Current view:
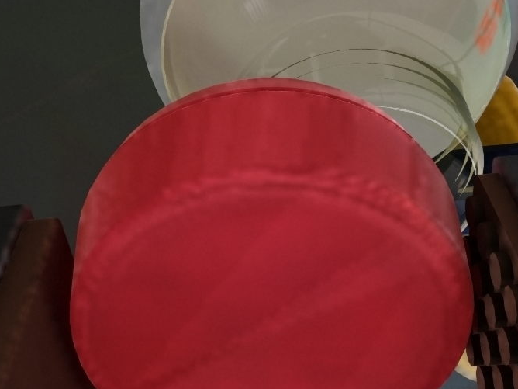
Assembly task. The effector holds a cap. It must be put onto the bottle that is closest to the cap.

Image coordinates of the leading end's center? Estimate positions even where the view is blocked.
[268, 224]
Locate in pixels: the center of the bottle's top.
[357, 203]
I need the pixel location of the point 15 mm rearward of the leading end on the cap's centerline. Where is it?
[273, 321]
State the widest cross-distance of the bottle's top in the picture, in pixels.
250 px
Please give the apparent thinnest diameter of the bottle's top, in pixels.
171 px
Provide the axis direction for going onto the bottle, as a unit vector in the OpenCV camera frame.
[-0.03, -0.70, 0.71]
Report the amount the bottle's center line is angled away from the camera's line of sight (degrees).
46°
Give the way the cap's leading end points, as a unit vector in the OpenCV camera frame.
[-0.04, -0.57, 0.82]
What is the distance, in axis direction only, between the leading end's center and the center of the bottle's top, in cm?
0.52 cm
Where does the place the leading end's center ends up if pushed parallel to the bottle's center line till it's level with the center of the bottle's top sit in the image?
[266, 191]
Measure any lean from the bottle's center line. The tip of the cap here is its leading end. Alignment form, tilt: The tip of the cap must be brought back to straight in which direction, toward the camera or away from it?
The tip must be brought back 10° toward the camera.
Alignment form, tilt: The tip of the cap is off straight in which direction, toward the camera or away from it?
The tip is off straight by 10° away from the camera.
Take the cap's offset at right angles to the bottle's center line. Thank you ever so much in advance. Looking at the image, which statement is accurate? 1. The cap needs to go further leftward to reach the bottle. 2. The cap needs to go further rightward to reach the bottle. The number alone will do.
2
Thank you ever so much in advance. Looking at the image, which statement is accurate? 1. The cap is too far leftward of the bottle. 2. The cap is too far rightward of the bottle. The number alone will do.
1
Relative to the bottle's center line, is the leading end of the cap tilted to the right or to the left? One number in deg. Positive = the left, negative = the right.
2
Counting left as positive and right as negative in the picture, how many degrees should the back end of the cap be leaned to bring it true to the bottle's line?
2°
